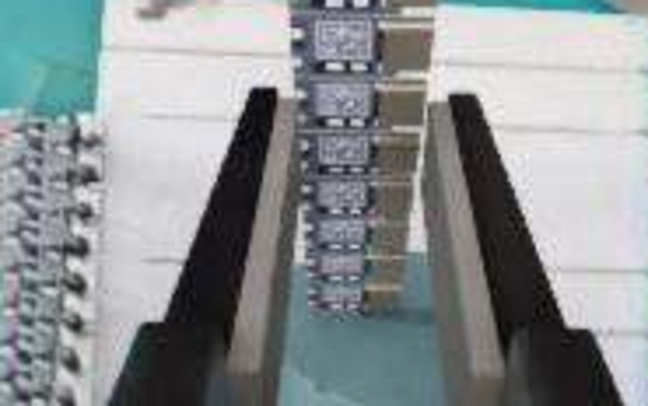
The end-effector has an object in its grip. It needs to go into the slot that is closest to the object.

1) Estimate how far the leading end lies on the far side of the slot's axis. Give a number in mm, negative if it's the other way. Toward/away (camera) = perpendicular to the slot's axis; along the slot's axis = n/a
-1.9
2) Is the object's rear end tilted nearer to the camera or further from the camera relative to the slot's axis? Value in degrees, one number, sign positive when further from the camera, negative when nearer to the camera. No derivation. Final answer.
-28
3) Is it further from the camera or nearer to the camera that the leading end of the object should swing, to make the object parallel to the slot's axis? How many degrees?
28° nearer
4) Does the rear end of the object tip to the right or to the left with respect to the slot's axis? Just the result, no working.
Left
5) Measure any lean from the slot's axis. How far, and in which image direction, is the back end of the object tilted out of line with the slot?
2° to the left
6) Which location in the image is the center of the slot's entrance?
[412, 316]
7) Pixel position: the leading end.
[353, 308]
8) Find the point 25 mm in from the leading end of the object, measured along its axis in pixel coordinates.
[353, 240]
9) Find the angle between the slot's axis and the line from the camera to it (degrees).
58
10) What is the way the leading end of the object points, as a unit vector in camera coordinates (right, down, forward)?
[-0.01, 0.69, 0.73]
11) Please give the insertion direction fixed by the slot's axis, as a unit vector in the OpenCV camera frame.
[-0.11, 0.94, 0.32]
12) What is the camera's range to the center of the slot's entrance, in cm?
14.9 cm
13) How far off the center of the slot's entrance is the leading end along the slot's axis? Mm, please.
1.1 mm
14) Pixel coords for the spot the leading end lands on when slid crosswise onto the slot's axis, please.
[413, 312]
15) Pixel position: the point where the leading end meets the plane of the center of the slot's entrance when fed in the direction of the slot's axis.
[353, 312]
